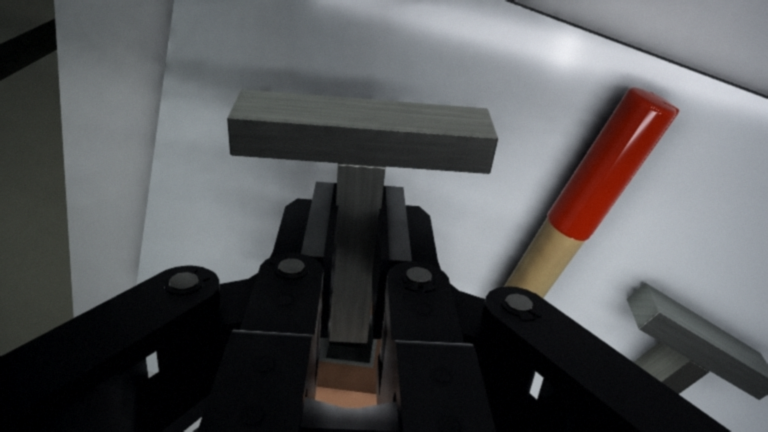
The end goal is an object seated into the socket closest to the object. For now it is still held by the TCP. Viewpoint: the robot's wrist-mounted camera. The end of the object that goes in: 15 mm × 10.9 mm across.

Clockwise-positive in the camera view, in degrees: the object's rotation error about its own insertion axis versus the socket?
-6°

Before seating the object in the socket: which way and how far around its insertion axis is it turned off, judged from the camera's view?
counterclockwise 6°

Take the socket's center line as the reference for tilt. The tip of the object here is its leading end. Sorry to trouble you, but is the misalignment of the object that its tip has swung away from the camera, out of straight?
Yes

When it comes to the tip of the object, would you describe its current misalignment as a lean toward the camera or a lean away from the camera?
Away

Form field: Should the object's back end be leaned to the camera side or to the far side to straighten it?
The back end should be leaned 4° to the far side.
